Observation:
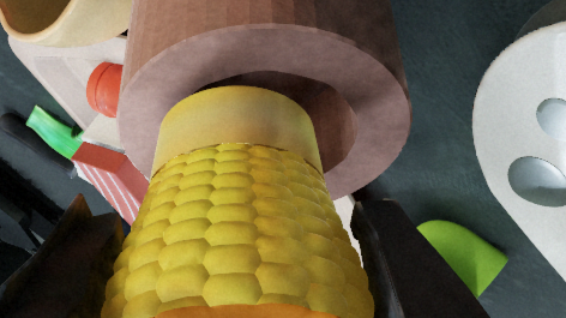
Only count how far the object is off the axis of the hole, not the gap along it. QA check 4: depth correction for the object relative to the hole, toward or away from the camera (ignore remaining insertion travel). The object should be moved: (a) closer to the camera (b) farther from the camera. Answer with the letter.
b
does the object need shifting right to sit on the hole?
yes
